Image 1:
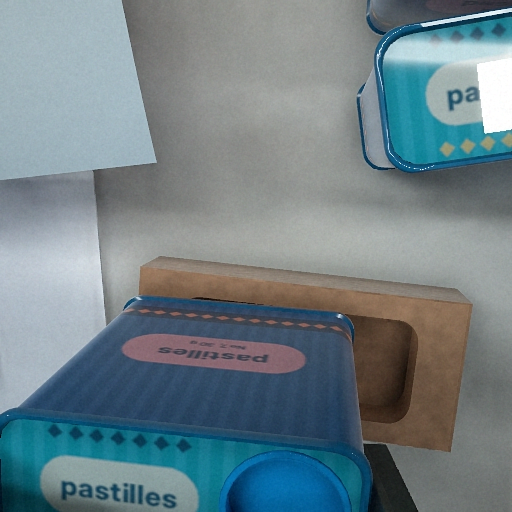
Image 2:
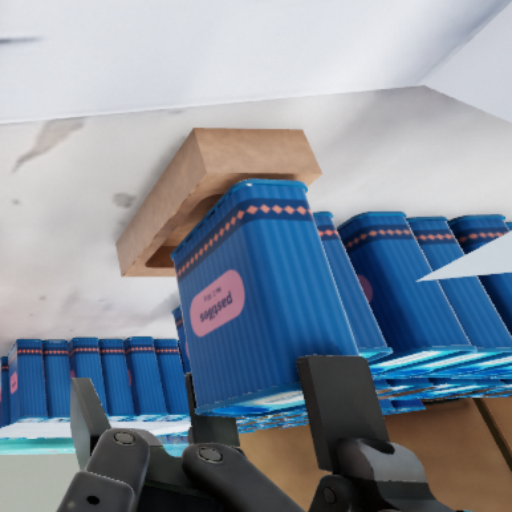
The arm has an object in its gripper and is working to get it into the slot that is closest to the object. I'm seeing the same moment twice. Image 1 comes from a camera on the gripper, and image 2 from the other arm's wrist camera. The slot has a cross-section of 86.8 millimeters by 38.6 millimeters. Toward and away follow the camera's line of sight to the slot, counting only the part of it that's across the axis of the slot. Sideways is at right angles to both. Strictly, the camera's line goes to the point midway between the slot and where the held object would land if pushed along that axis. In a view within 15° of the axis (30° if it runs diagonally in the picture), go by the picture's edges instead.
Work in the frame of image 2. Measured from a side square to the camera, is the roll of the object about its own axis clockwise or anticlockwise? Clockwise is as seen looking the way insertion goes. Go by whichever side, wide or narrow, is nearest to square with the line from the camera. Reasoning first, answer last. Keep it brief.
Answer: Across its leading end, its midline runs from x=196, y=223 to x=260, y=226
Square to the camera, that would run from x=193, y=232 to x=265, y=217
So it's rolled about 33° clockwise
Answer: clockwise
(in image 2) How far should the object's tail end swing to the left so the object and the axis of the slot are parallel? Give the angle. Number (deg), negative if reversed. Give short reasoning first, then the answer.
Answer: Leading end at x=228, y=225
50 mm back along its center line: x=248, y=314
If it were straight, that would be at x=255, y=314
The difference has a component of 6.8 px to the left
At about 2.38 px/mm, that's 6.8 / 2.38 = 2.9 mm
Its tail end leans asin(2.9 / 50) = 3° that way, so its leading end points to the right
Answer: -3
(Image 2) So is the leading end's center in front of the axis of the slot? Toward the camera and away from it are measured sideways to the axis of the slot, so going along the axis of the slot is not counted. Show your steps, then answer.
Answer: Image 2: leading end at x=228, y=225, slot at x=201, y=236
Image 1: leading end at x=235, y=347, slot at x=292, y=360
Let g be the gap along the axis, d the offset away from image 2's camera, and s the offset to the right in image 2
s ≈ 14.4 mm
In image 2 it looks -2.5 mm out along the axis: 0.9 g + 0.43 d - 0.01 s = -2.5
In image 1 it looks -20.7 mm across the axis (right is positive): 0.78 d - 0.62 s = -20.7
Solving: g = 4.6 mm, d = -15.1 mm
Answer: yes
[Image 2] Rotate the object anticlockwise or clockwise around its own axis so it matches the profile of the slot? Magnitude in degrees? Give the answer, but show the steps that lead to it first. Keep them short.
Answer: Across its leading end, its midline runs from x=196, y=223 to x=260, y=226
Matched to the slot, that would run from x=196, y=223 to x=259, y=227
So it's rolled about 2° anticlockwise
Answer: clockwise, 2 degrees
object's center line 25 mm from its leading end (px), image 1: x=224, y=375
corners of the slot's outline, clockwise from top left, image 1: x=179, y=294, x=421, y=322, x=407, y=426, x=172, y=395
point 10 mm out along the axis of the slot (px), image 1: x=291, y=369
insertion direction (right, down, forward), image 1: [0.11, -0.14, 0.98]
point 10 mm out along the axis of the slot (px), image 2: x=205, y=251
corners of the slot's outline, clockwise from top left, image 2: x=206, y=193, x=282, y=194, x=197, y=268, x=141, y=267
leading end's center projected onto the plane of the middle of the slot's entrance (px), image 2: x=226, y=218
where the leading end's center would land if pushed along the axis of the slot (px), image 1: x=237, y=344
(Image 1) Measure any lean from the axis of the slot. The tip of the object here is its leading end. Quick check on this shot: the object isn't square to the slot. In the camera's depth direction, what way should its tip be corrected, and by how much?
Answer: Away from the camera, 4°
